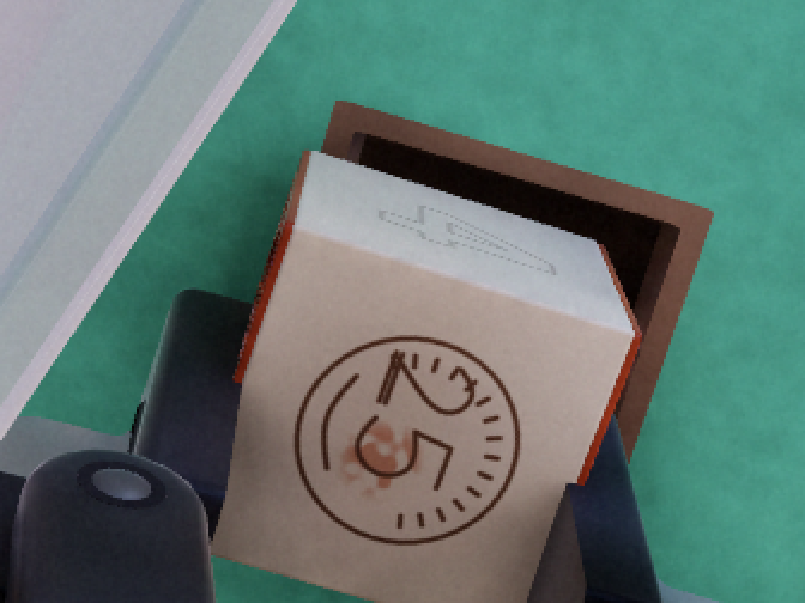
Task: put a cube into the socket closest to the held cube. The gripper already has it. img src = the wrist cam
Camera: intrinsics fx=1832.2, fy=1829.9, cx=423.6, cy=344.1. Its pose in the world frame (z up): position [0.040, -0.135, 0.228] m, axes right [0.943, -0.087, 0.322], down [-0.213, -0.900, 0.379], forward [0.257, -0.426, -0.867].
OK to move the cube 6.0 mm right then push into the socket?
No. Swing the cube's back end 5.7° left and 4.6° up in the image, pivoting on its leading end. Twist it 2.6° counterclockwise, as seen from its back end. Then make that move, and push it straight in.
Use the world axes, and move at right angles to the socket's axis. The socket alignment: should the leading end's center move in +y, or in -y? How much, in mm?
-y, 0.6 mm
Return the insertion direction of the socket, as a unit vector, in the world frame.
[0.37, -0.22, -0.91]
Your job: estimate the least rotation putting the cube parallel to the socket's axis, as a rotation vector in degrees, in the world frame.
[-5, -5, -1]
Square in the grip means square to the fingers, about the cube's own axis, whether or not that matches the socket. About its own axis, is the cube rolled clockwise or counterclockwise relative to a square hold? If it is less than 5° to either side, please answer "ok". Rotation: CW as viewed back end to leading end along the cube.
ok
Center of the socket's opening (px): [470, 331]
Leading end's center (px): [406, 333]
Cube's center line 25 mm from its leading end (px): [411, 424]
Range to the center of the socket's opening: 17.6 cm
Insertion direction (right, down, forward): [0.07, -0.23, 0.97]
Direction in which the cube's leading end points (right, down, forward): [-0.03, -0.30, 0.95]
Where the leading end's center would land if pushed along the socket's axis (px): [408, 328]
